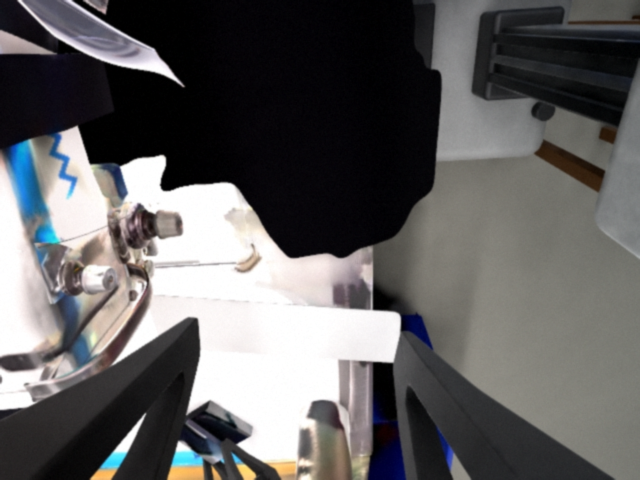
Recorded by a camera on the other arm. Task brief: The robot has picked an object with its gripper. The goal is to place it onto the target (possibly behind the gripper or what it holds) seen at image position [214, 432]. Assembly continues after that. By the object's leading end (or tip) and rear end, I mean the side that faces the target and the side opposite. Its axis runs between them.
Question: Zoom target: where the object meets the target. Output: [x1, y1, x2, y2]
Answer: [140, 330, 290, 480]
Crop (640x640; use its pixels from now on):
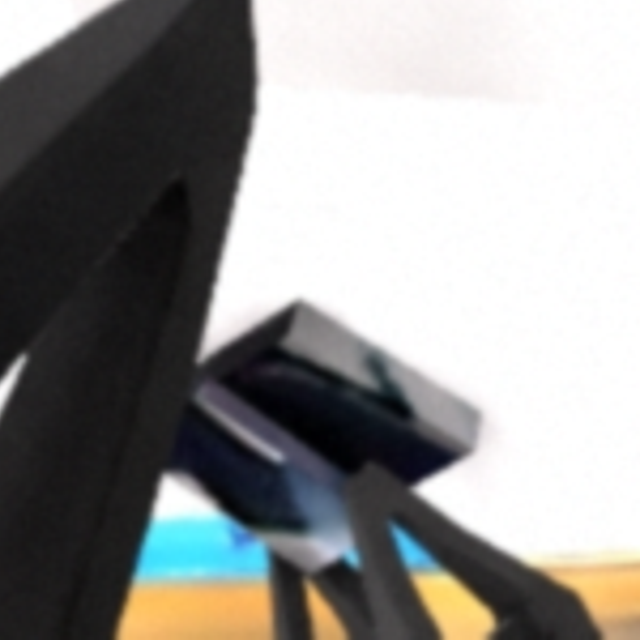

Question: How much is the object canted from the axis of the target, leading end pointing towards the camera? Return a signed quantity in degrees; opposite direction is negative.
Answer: -3

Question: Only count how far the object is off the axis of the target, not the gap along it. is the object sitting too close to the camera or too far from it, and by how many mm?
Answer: too close to the camera, 6 mm

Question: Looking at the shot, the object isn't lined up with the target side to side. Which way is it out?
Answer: Left

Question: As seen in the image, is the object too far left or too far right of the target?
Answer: Too far left

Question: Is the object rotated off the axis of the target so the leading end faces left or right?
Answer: right

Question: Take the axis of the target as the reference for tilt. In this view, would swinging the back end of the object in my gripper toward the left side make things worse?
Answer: Yes

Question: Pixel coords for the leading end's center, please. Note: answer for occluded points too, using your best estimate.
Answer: [263, 465]

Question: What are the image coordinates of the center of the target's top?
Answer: [318, 436]

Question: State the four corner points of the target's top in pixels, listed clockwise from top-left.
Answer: [158, 419], [281, 331], [474, 453], [351, 532]

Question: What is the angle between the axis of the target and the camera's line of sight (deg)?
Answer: 56°

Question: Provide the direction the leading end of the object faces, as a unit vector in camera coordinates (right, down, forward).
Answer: [0.06, -0.41, 0.91]

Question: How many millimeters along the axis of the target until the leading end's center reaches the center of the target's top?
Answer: 17 mm

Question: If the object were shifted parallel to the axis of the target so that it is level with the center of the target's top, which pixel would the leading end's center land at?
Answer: [277, 415]

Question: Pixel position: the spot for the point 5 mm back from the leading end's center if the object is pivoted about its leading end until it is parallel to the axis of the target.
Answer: [259, 481]
